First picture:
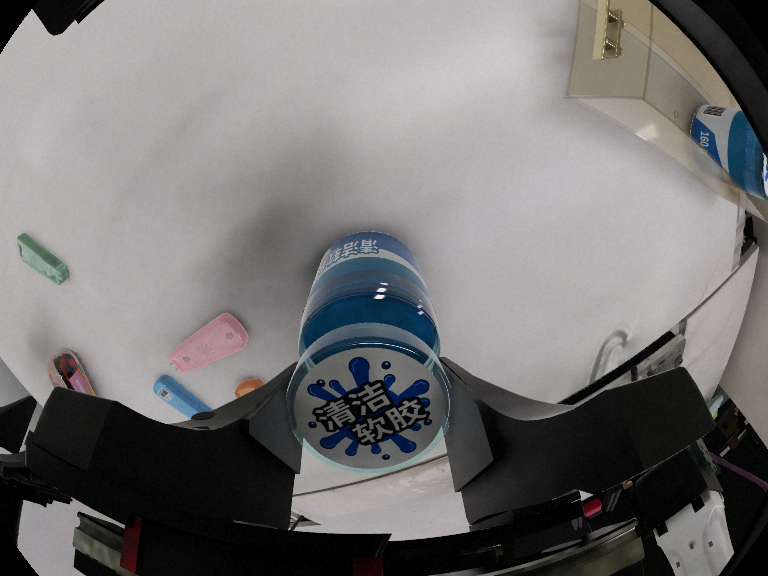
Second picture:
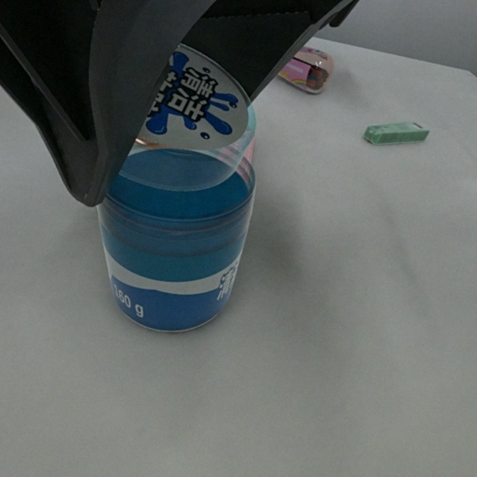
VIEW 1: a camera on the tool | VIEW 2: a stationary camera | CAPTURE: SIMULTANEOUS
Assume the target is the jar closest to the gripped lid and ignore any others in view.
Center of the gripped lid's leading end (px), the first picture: (369, 395)
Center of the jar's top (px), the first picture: (369, 356)
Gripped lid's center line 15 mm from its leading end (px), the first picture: (369, 415)
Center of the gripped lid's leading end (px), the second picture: (163, 124)
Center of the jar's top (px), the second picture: (179, 166)
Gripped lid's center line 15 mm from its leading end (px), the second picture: (172, 90)
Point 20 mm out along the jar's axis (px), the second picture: (181, 119)
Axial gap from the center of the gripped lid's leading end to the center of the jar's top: 13.9 mm
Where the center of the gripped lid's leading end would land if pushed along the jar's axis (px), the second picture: (162, 155)
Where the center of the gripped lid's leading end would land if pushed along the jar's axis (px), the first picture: (368, 372)

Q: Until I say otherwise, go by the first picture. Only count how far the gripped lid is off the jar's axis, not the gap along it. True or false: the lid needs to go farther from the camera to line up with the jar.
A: False

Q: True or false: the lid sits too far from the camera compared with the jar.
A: True

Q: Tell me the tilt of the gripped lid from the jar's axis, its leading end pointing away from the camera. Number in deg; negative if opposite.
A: 17.4

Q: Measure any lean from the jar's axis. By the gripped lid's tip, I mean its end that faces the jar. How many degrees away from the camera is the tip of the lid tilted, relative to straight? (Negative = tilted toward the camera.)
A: 17.4°

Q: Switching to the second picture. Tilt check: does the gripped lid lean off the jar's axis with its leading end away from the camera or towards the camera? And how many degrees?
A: Away, 12.5 degrees

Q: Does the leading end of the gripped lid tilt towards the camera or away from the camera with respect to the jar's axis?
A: Away
